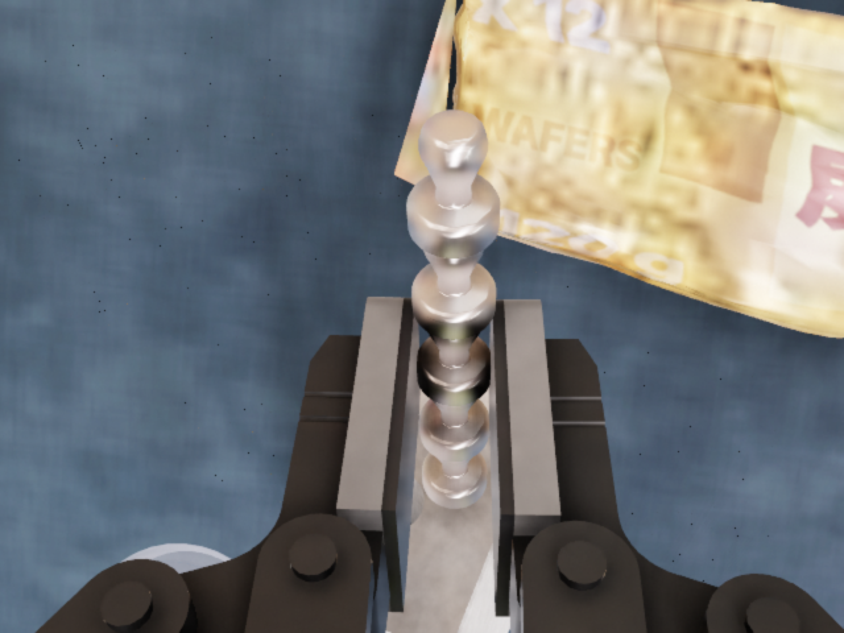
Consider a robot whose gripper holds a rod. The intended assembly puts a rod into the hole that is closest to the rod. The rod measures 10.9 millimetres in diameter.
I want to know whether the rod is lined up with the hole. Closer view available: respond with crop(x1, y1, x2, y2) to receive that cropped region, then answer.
crop(300, 203, 730, 633)
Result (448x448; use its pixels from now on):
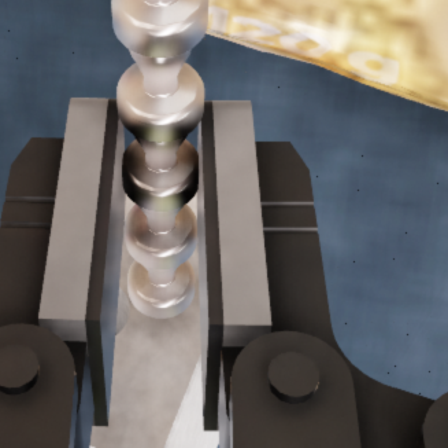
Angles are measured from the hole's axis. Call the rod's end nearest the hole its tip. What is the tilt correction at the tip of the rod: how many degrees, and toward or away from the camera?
8.1° toward the camera
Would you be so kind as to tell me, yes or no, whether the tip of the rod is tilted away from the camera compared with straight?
Yes
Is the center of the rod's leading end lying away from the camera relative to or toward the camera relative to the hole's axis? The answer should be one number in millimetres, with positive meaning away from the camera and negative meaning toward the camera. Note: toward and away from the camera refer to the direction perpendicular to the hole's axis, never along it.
-4
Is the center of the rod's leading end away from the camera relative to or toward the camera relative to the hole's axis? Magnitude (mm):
toward, 4 mm
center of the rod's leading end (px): [161, 290]
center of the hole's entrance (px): [88, 310]
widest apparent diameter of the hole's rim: 82 px
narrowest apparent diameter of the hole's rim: 67 px
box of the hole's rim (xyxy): [48, 277, 129, 344]
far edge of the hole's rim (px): [88, 277]
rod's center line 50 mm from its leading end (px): [160, 96]
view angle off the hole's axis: 35.8°
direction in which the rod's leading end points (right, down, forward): [0.03, 0.62, 0.79]
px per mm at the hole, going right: 5.7
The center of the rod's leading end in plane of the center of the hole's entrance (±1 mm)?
no
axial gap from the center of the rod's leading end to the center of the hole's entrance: 10 mm
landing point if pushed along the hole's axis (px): [161, 326]
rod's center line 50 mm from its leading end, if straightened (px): [159, 56]
